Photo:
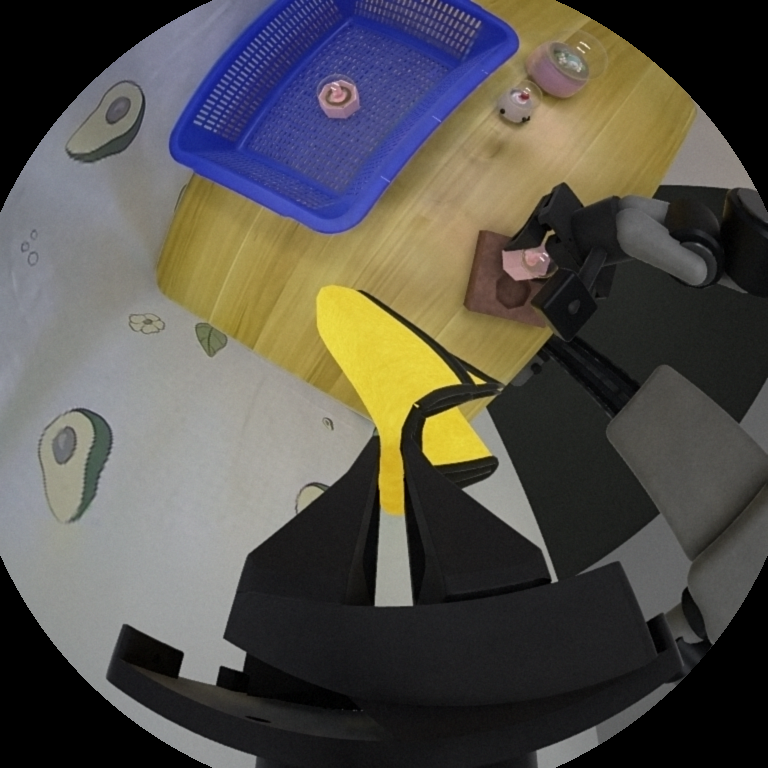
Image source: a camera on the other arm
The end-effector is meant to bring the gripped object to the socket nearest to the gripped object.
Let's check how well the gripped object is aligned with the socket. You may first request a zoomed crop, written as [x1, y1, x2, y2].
[440, 170, 630, 360]
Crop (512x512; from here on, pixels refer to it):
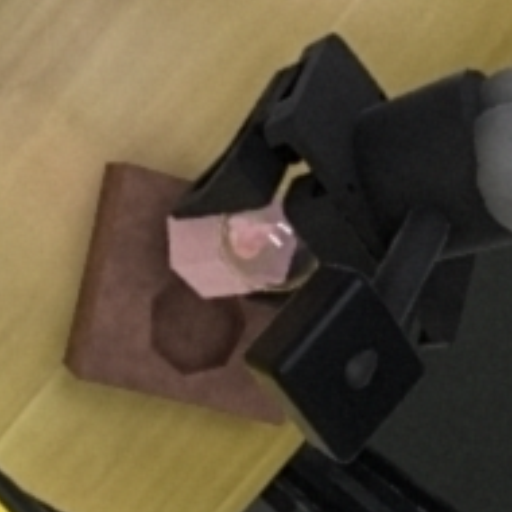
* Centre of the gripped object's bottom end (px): [210, 244]
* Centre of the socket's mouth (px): [197, 323]
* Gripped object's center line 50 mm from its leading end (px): [279, 238]
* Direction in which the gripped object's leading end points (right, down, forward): [-0.14, -0.31, 0.94]
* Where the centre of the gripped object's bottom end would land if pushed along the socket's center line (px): [196, 240]
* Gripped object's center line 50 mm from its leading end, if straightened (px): [262, 259]
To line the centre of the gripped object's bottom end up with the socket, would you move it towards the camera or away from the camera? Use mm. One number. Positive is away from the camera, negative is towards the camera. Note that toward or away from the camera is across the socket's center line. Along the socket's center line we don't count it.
+14.2
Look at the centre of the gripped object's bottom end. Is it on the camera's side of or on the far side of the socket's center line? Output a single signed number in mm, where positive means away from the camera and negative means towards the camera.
-14.2
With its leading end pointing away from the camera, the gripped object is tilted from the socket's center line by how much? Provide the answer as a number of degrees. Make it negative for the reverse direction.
-6
